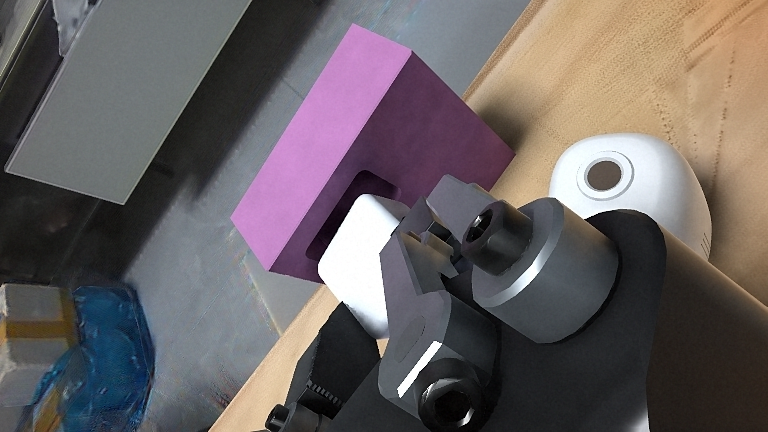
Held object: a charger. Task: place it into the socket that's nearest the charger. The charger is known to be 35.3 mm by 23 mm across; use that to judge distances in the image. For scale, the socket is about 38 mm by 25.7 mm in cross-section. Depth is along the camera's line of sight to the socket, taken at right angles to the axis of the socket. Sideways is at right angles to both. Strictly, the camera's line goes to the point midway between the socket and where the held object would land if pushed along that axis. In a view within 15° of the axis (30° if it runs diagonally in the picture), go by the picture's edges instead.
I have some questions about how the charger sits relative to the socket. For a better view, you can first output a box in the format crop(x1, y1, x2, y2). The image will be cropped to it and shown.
crop(250, 100, 470, 320)
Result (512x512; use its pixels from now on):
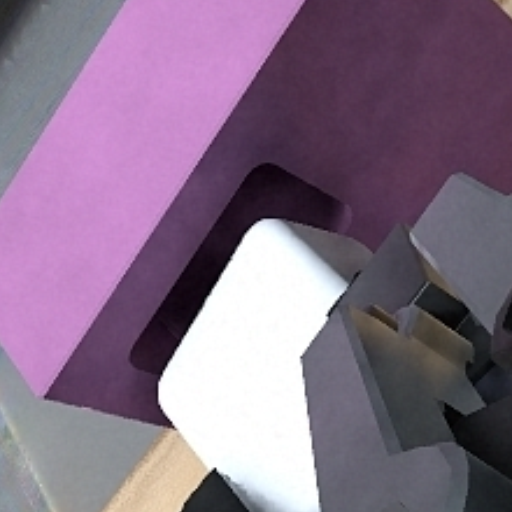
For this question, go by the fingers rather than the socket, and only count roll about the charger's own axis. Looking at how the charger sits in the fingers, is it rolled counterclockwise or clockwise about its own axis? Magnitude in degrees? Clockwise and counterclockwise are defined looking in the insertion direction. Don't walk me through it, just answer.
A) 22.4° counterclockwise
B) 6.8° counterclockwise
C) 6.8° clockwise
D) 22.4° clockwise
B
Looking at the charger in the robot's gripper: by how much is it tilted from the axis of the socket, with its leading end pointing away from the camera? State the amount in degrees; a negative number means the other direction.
-3.7
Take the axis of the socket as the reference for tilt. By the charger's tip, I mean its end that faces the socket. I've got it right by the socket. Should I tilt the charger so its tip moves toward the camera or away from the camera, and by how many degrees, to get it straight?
Tip away from the camera, 3.7°
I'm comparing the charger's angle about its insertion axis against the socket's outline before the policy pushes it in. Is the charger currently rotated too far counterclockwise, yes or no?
Yes.
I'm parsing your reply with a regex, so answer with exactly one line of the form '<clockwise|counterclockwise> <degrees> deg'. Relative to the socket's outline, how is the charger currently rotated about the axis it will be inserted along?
counterclockwise 7.6 deg
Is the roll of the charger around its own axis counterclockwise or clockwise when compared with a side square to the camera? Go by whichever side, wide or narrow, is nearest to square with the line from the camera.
Counterclockwise
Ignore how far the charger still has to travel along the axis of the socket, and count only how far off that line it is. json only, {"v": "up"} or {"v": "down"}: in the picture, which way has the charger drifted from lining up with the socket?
{"v": "down"}
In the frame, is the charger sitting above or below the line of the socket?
Below
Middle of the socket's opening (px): (245, 285)
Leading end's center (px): (248, 308)
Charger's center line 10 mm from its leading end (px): (284, 347)
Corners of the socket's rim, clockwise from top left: (259, 155), (359, 212), (232, 396), (120, 364)
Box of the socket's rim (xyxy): [120, 155, 359, 396]
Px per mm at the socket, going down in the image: 6.4
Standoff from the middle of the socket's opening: 4 mm
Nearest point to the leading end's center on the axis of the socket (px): (256, 296)
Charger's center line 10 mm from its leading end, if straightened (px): (283, 344)
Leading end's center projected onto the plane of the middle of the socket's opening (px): (236, 297)
